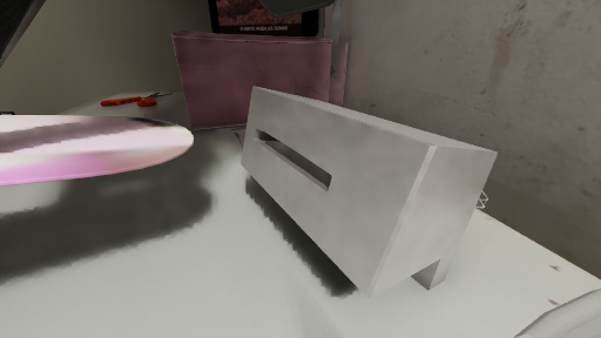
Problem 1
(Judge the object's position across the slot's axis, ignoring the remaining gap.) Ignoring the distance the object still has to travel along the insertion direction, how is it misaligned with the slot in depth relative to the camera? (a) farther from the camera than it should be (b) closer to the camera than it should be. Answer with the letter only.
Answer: a

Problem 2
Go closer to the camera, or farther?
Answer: Closer.

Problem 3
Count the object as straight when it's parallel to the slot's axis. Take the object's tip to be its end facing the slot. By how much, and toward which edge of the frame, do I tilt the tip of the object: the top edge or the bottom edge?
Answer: 7° toward the bottom edge

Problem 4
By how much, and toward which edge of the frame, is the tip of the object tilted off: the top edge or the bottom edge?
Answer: 7° toward the top edge

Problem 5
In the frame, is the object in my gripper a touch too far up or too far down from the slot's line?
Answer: up

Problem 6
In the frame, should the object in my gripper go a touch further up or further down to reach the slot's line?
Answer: down

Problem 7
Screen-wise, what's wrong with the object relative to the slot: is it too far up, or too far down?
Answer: It's too far up on the screen.
